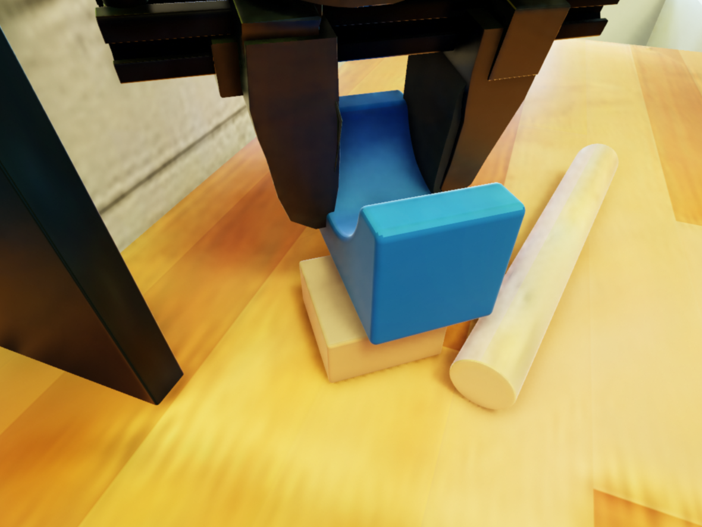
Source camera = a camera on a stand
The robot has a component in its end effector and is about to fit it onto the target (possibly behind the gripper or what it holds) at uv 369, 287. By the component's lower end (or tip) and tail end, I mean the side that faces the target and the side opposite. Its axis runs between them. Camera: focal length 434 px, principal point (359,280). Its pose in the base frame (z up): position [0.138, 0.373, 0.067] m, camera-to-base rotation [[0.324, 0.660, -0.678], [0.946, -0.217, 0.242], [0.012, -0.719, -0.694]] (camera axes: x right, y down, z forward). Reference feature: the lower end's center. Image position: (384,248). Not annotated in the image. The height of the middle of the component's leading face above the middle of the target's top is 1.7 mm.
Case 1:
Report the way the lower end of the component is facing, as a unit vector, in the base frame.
[0.01, -0.01, -1.00]
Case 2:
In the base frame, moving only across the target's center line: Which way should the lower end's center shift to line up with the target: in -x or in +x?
+x
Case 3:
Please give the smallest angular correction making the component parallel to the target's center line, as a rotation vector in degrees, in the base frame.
[0, 1, 0]
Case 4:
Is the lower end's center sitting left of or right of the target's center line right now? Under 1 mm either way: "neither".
right
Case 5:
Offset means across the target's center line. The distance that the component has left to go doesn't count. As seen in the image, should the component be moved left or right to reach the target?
Left
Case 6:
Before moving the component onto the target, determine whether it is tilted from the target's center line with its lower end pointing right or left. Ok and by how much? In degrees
0°
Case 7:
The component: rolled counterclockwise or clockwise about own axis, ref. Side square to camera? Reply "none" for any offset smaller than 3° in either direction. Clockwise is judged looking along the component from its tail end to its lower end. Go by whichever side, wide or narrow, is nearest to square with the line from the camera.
counterclockwise
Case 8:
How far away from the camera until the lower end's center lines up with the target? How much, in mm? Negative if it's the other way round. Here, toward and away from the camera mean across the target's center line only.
-13
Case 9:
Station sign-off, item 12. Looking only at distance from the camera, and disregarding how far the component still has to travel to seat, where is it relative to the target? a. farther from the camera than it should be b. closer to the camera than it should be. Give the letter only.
a
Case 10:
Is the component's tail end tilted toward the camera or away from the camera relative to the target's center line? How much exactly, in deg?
away, 1°
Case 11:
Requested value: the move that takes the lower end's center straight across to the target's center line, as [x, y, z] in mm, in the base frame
[10.8, -7.9, 0.0]
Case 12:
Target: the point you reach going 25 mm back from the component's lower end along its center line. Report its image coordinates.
(390,161)
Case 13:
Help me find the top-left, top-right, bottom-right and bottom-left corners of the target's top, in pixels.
(297,260), (401,238), (452,316), (329,349)
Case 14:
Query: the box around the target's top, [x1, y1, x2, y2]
[297, 238, 452, 349]
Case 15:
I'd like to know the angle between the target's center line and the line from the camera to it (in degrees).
45°
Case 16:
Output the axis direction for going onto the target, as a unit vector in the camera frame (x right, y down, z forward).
[-0.01, 0.72, 0.69]
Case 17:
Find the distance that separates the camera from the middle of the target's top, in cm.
10.6 cm
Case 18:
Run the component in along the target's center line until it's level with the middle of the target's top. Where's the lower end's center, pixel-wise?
(383,253)
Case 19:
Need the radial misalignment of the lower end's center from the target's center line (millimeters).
13 mm
